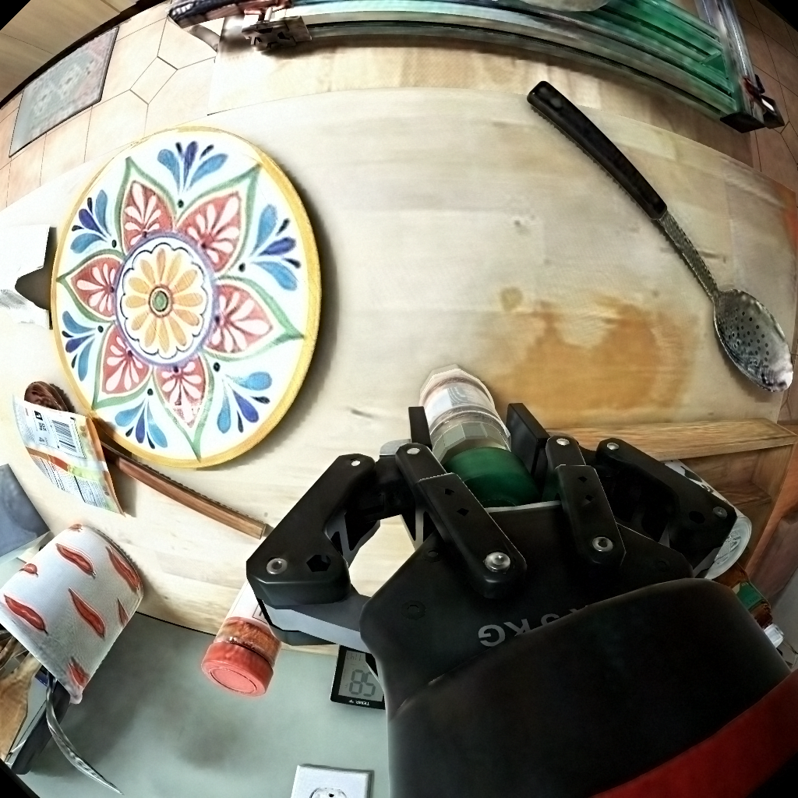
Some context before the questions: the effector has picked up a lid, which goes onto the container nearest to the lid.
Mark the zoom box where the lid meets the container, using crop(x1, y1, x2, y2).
crop(420, 390, 570, 540)
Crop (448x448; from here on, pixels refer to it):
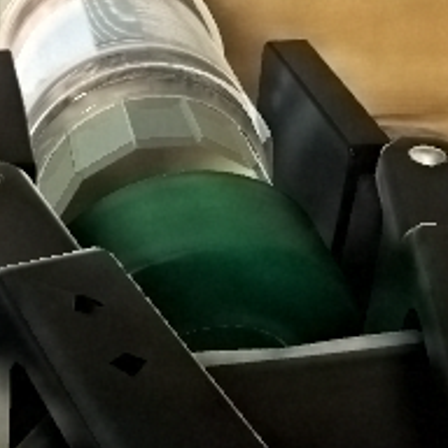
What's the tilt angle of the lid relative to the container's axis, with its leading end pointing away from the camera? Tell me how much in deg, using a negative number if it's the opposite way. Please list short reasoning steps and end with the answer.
Leading end at (179, 294)
10 mm back along its center line: (194, 344)
If it were straight, that would be at (191, 335)
The difference has a component of 10.0 px further from the camera
At about 6.46 px/mm, that's 10.0 / 6.46 = 1.5 mm
Its rear end leans asin(1.5 / 10) = 9° that way, so its leading end points nearer to the camera
Final answer: -9
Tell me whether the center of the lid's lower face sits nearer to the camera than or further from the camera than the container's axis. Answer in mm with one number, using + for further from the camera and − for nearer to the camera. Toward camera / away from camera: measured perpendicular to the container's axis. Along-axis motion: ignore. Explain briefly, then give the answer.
Leading end at (179, 294), container at (165, 249)
Gap along the axis ≈ 8.5 mm
Pushed straight on, it lands at (169, 262)
Its miss has a component of 13.9 px further from the camera
Scale that way ≈ 6.17 px/mm
Offset = 13.9 / 6.17 = 2.3 mm
Final answer: 2.3
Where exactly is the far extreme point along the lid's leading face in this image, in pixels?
(208, 391)
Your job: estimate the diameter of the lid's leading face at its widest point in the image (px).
302 px
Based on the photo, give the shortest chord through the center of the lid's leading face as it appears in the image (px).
222 px
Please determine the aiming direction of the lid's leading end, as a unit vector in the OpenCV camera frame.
[-0.01, -0.44, 0.90]
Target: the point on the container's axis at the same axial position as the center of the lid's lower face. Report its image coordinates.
(175, 280)
